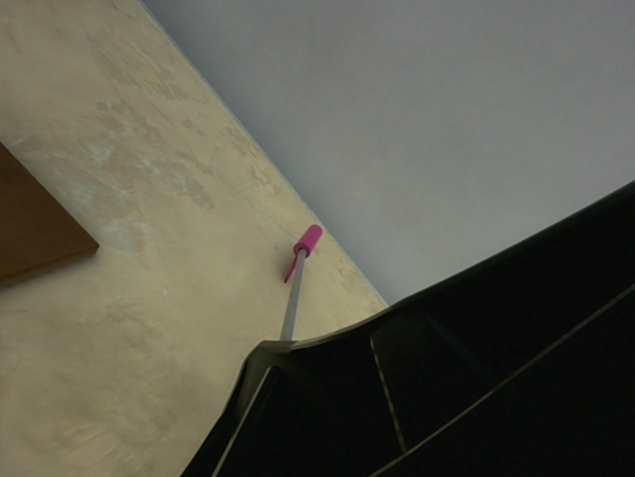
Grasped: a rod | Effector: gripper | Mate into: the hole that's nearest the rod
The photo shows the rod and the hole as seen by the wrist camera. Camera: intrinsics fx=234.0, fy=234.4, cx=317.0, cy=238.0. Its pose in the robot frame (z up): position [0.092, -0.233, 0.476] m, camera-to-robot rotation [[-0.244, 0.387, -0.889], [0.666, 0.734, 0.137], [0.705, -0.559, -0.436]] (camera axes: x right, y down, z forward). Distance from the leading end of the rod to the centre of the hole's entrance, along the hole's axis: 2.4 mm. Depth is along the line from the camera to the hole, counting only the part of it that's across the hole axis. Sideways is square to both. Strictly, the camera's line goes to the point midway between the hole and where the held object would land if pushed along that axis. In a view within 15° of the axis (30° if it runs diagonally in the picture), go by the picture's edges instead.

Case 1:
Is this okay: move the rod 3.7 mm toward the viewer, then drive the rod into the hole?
No. That move goes the wrong way. Tilt the rod's back end 10° to the left and 8° away from the viewer, pivoting on its leading end. Move the rod 3.7 mm away from the viewer. Then guide it straight in.

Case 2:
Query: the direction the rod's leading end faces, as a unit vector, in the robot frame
[-0.98, -0.13, -0.18]

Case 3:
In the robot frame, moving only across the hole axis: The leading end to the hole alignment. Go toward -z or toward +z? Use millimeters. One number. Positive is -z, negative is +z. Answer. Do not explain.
3.7

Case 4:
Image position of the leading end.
[303, 249]

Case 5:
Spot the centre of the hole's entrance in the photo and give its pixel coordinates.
[301, 251]

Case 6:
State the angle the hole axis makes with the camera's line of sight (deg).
32°

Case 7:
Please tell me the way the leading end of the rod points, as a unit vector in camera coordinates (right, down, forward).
[0.02, -0.38, 0.93]

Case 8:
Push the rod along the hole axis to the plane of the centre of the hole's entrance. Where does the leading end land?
[303, 248]
